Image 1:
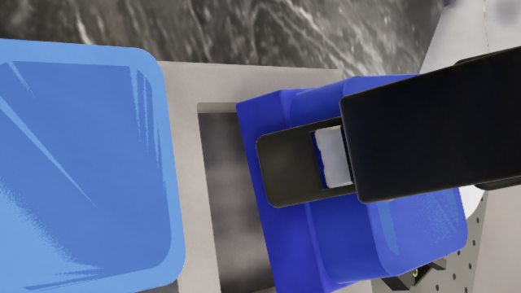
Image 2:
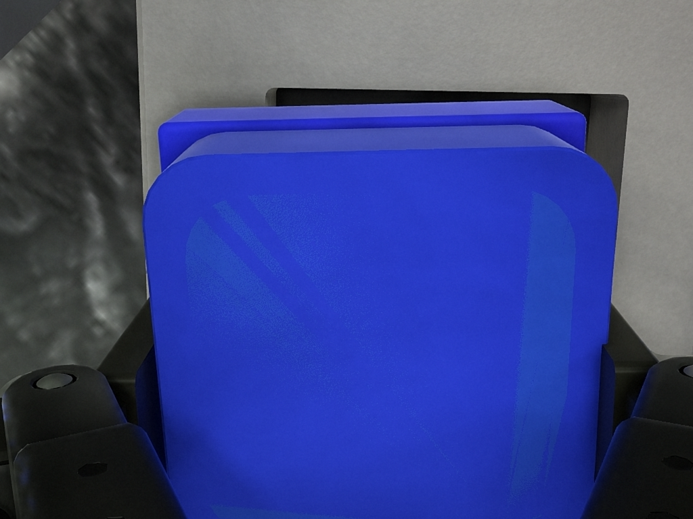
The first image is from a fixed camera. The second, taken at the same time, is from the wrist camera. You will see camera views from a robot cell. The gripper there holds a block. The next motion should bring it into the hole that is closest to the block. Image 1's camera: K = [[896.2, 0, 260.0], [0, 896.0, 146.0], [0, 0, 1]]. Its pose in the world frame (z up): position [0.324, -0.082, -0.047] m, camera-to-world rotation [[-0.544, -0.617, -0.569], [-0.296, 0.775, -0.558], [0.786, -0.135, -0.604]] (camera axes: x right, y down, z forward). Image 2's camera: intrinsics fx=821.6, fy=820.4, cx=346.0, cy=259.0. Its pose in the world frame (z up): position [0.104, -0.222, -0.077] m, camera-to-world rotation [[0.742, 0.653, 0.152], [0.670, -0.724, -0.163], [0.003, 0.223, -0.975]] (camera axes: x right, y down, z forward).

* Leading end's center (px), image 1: [312, 189]
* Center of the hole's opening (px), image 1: [273, 198]
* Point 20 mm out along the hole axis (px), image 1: [322, 192]
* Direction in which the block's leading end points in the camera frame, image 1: [-0.77, 0.21, 0.61]
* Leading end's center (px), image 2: [370, 283]
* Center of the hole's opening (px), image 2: [439, 268]
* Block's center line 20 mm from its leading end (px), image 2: [375, 324]
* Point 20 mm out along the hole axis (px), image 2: [453, 296]
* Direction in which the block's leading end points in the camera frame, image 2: [-0.01, -0.29, 0.96]
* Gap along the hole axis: 7.3 mm
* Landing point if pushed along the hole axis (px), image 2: [369, 273]
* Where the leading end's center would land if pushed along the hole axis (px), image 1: [295, 191]
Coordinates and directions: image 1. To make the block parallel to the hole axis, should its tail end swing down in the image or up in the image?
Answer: Down
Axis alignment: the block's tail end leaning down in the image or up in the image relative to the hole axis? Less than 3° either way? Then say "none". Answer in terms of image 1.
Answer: Up
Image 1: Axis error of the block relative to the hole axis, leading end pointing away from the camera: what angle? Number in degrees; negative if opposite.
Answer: 1
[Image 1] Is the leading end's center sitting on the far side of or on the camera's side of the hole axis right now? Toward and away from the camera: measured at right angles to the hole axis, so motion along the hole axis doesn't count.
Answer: Far side
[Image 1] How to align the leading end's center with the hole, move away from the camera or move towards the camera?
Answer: Towards
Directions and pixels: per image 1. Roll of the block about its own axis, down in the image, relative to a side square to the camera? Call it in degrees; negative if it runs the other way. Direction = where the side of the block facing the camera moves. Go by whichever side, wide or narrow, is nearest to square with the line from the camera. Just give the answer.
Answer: 0
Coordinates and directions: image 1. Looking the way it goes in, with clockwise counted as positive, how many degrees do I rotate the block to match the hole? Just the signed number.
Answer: +2
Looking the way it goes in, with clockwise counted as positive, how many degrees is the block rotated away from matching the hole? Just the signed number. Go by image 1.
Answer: -2
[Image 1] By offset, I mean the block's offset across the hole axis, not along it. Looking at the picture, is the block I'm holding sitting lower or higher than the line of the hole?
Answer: higher
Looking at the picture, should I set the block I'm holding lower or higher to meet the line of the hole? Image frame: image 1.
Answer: lower
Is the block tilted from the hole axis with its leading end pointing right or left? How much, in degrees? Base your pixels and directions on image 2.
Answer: 1° left
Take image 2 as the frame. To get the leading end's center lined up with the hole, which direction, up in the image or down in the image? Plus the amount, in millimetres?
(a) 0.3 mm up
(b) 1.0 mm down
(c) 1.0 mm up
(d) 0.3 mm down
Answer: c
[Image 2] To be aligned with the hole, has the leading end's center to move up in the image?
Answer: Yes
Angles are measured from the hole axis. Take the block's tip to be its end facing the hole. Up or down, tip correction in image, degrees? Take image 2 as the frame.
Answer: Down 4°
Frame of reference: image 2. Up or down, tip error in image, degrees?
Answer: Up 4°
